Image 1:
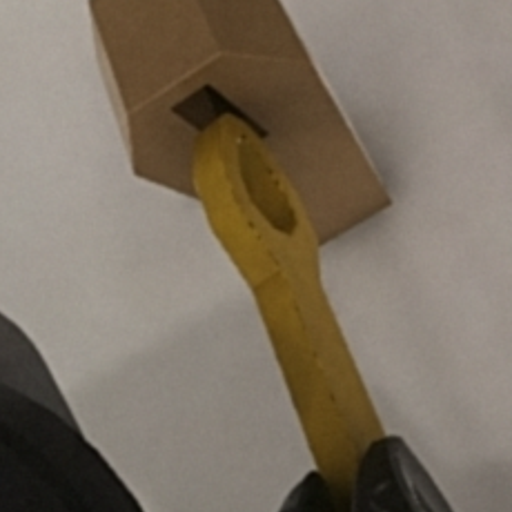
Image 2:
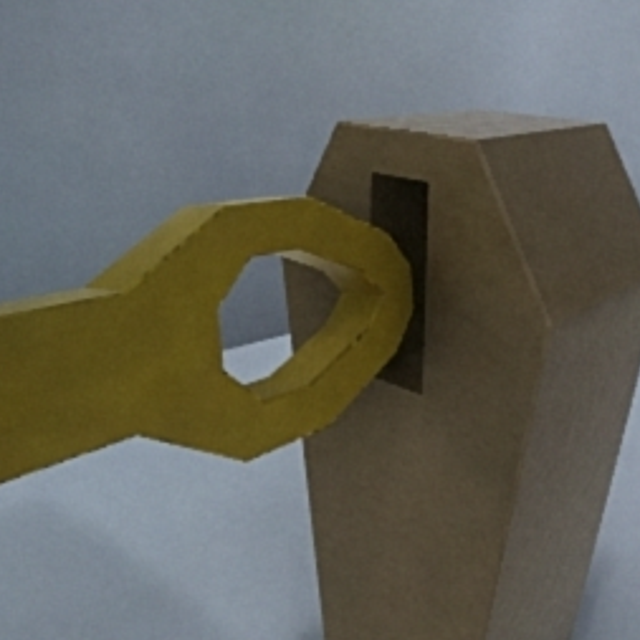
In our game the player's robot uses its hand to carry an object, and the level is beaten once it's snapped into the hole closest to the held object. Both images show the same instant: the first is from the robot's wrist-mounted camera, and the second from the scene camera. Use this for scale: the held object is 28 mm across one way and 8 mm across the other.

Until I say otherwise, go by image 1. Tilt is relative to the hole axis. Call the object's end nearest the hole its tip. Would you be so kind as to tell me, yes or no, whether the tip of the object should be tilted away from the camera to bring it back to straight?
No
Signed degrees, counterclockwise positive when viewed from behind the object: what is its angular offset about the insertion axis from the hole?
+10
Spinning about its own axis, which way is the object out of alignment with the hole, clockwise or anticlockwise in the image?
It's out anticlockwise.
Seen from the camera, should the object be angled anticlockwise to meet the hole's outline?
No
